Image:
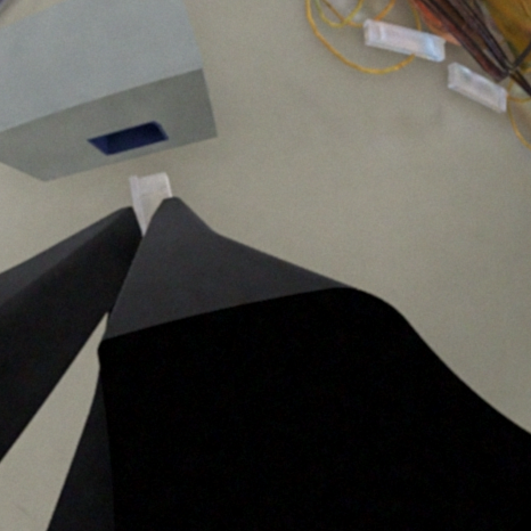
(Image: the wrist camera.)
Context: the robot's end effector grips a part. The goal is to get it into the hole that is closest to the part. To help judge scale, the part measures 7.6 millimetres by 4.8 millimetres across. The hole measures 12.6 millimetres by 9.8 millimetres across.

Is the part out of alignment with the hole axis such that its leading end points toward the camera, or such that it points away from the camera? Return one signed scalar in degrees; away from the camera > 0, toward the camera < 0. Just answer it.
1.3
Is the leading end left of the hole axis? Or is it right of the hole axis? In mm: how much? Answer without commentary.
right, 2.4 mm
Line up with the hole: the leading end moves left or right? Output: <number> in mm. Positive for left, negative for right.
2.4
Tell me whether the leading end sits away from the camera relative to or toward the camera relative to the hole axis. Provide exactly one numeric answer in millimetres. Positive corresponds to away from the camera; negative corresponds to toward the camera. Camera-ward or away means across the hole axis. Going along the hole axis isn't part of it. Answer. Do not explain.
9.9
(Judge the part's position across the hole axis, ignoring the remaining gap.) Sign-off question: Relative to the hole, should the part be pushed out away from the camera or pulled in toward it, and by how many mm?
In toward the camera, 9.9 mm
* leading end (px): (148, 175)
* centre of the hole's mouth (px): (129, 139)
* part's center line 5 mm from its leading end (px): (152, 197)
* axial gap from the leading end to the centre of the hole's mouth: 4.8 mm
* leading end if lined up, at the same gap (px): (133, 162)
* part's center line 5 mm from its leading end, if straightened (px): (152, 197)
